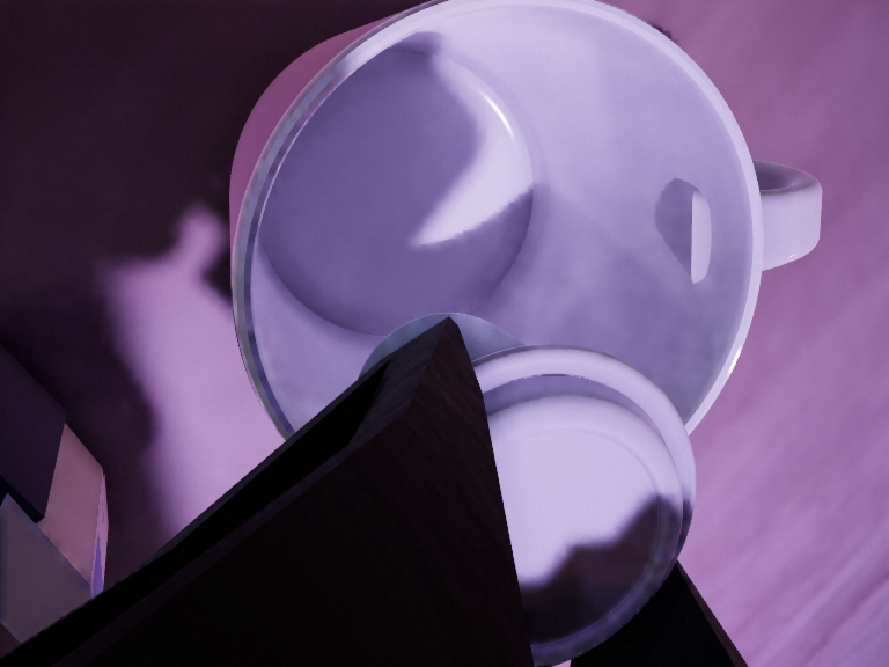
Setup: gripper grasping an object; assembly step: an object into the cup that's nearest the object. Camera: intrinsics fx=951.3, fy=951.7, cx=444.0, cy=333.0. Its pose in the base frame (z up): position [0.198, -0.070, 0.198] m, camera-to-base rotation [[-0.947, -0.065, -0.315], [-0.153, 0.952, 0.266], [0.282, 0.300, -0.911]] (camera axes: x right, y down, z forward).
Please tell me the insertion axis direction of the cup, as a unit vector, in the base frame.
[0.00, 0.00, -1.00]

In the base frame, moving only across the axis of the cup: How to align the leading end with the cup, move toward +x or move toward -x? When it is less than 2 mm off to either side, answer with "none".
-x

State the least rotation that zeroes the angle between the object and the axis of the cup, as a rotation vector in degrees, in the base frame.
[0, 0, 0]

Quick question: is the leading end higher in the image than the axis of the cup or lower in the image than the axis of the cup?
Lower

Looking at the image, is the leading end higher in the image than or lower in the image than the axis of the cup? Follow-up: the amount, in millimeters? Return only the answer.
Lower, 14 mm

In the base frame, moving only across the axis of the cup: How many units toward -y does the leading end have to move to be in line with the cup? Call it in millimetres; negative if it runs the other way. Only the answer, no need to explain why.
16

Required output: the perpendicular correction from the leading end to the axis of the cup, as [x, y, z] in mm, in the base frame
[-10.0, -16.0, 0.0]
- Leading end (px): (438, 393)
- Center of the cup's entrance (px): (521, 286)
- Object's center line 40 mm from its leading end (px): (544, 535)
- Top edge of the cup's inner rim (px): (528, 3)
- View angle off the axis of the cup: 26°
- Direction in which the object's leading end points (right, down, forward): [-0.28, -0.30, 0.91]
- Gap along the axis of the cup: 1 mm
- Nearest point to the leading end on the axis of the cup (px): (524, 288)
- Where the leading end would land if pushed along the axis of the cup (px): (435, 390)
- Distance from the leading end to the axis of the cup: 19 mm
